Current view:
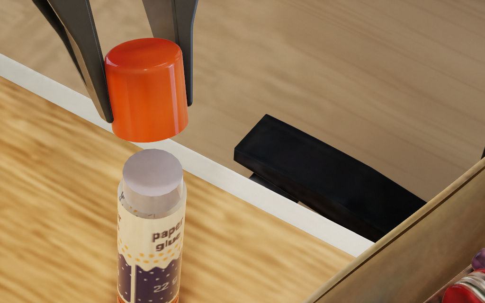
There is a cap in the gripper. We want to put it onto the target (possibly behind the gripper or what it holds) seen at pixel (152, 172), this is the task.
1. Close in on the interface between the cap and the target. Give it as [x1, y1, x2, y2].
[20, 0, 260, 240]
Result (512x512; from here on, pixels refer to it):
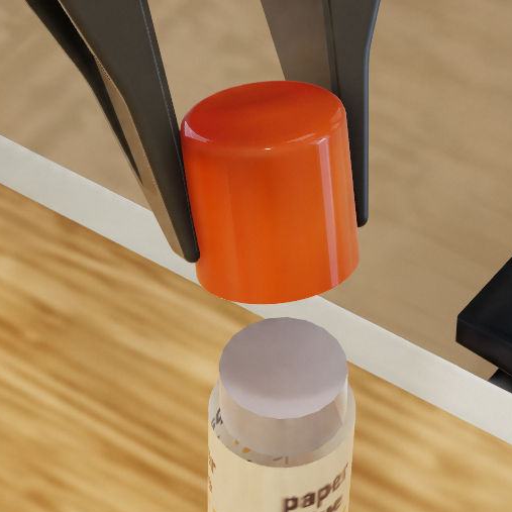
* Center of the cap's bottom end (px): (278, 265)
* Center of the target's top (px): (283, 367)
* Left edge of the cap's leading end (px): (196, 273)
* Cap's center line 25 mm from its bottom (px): (260, 126)
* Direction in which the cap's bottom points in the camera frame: [0.08, 0.87, 0.49]
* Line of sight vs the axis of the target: 38 degrees
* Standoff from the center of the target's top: 2.48 cm
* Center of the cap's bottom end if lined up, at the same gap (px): (283, 274)
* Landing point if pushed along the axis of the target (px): (277, 358)
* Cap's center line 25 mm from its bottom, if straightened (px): (278, 162)
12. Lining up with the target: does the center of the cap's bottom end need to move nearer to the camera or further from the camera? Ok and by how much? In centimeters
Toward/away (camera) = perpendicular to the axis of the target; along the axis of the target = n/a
Nearer, 0.19 cm
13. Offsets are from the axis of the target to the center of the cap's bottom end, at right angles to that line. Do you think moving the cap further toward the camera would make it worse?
No
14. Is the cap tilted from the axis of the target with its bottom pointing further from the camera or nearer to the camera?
Nearer
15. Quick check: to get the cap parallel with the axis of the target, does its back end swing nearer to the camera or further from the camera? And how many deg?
Nearer, 22 degrees
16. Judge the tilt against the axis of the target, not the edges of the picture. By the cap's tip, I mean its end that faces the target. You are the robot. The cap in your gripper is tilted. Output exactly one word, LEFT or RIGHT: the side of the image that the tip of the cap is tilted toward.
RIGHT
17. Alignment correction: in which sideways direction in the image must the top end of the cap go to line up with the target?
Right
